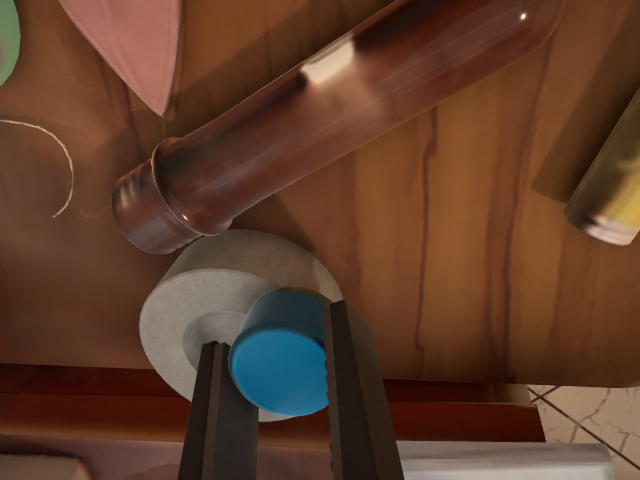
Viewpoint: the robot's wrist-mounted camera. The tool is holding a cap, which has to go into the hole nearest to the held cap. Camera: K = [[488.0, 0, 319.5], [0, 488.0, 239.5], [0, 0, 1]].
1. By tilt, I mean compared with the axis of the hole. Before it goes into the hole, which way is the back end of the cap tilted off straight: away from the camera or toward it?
The back end is tilted 6° toward the camera.
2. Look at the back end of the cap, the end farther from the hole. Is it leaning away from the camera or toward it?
Toward it
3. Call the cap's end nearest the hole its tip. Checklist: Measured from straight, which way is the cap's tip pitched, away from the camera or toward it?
The tip is pitched 6° away from the camera.
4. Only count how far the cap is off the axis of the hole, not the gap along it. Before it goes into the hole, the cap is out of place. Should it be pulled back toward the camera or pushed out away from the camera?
Pushed out
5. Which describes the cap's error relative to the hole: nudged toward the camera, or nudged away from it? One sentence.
It's nudged toward the camera.
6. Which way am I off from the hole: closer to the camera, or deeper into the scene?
Closer to the camera.
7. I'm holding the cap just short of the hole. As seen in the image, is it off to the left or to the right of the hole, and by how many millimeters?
To the right, 16.1 mm
